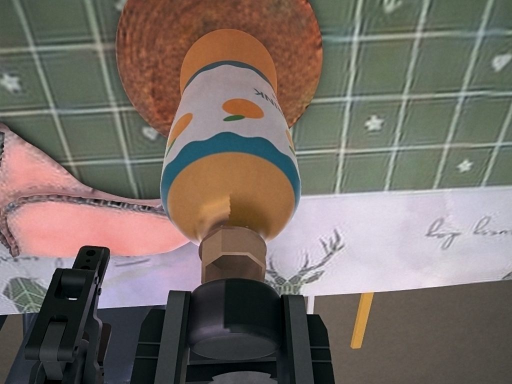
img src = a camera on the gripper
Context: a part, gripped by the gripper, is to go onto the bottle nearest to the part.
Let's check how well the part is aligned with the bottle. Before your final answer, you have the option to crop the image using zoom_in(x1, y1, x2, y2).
zoom_in(170, 214, 340, 384)
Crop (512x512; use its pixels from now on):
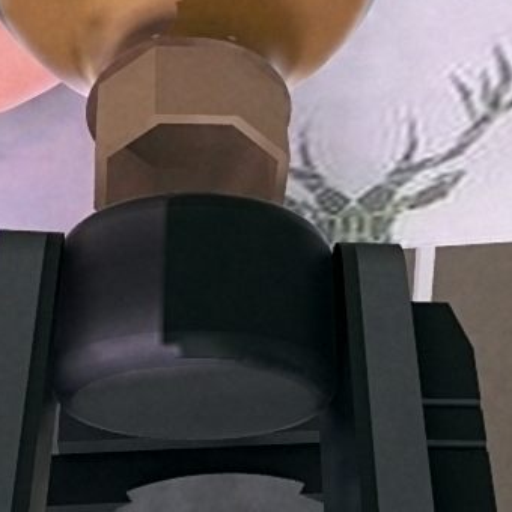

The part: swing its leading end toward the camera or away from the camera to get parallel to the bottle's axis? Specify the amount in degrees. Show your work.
If it were straight, the part would be seen about 51° from end-on
It's seen about 67° from end-on
Its back end leans 67 - 51 = 16° away from the camera, so its leading end points toward the camera
Answer: 16° away

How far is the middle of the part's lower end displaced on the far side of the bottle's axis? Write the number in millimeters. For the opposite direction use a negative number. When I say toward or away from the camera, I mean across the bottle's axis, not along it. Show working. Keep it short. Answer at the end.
Leading end at [196, 243], bottle at [190, 184]
Gap along the axis ≈ 11.0 mm
Pushed straight on, it lands at [194, 168]
Its miss has a component of 15.7 px toward the camera
Scale that way ≈ 5.73 px/mm
Offset = 15.7 / 5.73 = 2.7 mm
Answer: -2.7

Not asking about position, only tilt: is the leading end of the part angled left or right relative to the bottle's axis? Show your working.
Leading end at [196, 243]
10 mm back along its center line: [195, 331]
If it were straight, that would be at [198, 319]
The difference has a component of 3.9 px left
At about 9.5 px/mm, that's 3.9 / 9.5 = 0.4 mm
Its back end leans asin(0.4 / 10) = 2° that way, so its leading end points right
Answer: Right

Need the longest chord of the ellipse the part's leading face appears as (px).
265

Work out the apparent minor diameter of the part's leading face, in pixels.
109

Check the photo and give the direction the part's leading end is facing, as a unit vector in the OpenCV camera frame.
[-0.01, -0.80, 0.61]

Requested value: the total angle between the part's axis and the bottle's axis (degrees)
16
